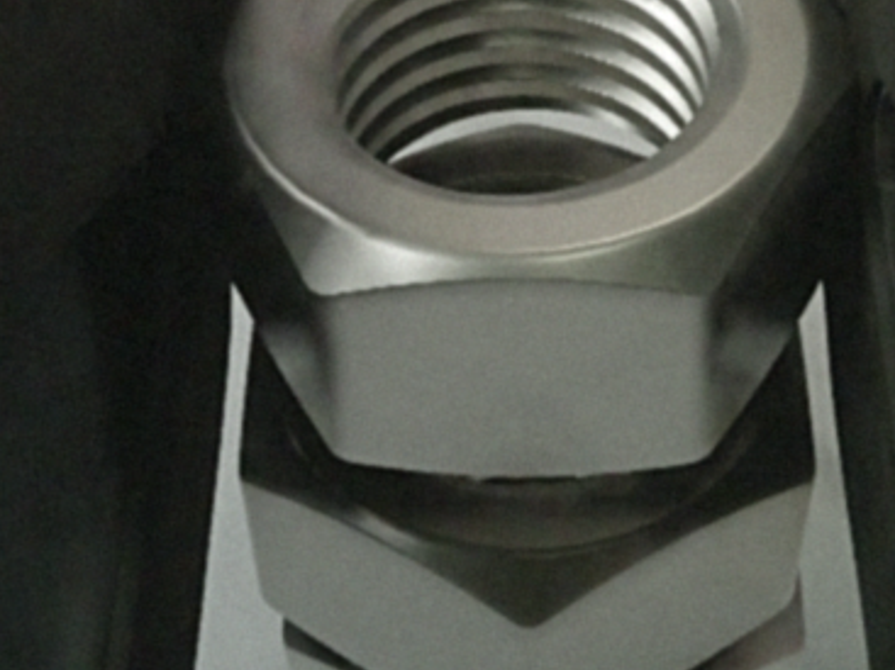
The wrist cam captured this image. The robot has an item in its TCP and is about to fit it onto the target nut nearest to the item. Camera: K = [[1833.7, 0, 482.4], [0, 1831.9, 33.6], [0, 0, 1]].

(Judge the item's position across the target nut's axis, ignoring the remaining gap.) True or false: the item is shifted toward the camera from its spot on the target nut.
False
